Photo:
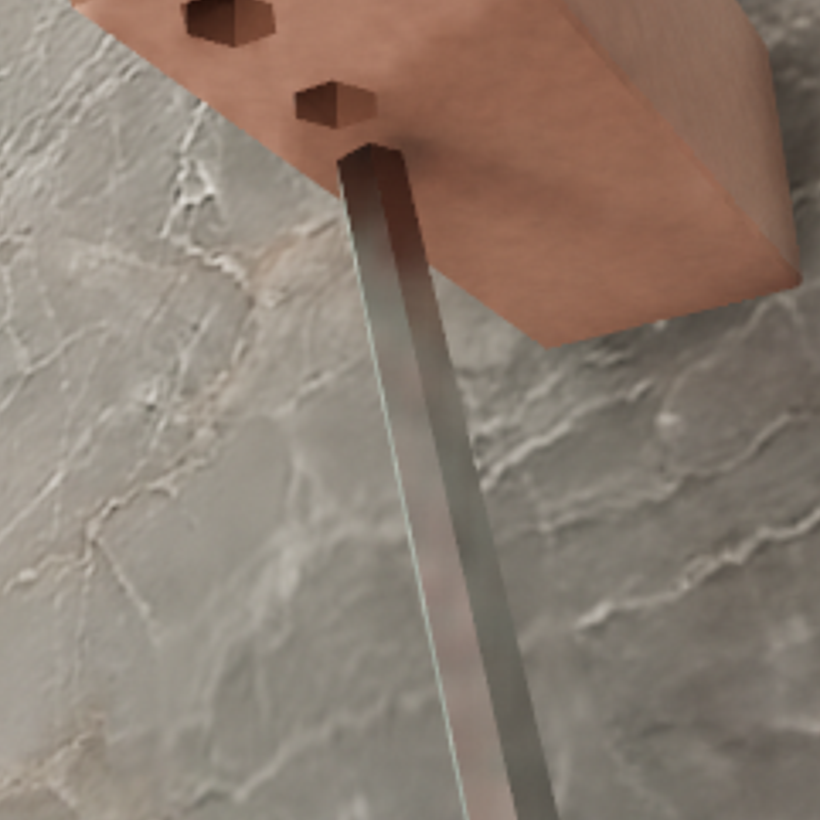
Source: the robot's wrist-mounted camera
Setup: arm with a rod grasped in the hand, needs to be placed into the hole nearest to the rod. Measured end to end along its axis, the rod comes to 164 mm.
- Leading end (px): x=370, y=168
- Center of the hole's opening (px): x=335, y=105
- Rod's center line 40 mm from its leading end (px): x=486, y=699
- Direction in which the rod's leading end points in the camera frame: [-0.21, -0.76, 0.61]
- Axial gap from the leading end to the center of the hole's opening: 3.0 mm
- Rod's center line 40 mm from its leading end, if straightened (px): x=390, y=765

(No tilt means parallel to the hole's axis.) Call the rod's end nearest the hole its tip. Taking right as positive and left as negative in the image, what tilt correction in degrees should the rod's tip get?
7°

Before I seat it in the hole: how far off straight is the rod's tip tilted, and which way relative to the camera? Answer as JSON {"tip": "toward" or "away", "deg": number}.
{"tip": "away", "deg": 15}

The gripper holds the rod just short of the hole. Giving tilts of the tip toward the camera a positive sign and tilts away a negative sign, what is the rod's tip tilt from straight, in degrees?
-15°

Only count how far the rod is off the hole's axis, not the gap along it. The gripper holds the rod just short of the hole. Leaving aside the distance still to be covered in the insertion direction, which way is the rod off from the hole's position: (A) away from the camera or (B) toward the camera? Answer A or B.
A

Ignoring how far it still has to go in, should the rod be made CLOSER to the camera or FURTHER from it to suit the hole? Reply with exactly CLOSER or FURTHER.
CLOSER
